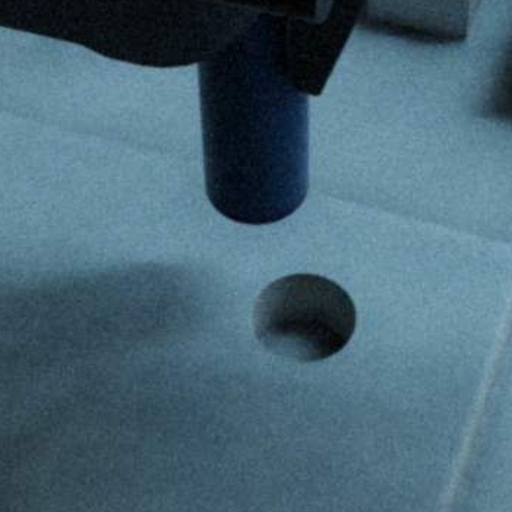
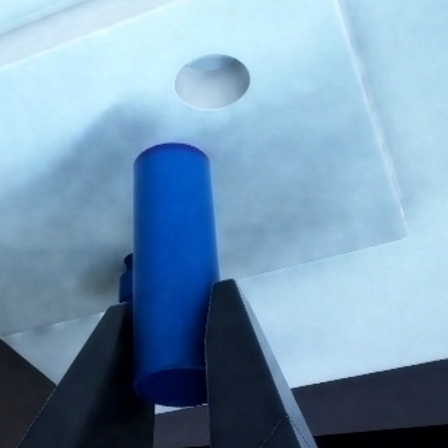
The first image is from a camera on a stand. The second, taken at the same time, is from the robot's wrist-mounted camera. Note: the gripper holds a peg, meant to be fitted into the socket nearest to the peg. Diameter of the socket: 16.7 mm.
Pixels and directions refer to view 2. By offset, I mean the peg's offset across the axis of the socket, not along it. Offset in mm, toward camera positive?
2.1 mm
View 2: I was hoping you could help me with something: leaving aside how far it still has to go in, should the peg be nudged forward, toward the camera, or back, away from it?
back
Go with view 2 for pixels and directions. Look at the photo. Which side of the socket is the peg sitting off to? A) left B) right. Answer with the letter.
A
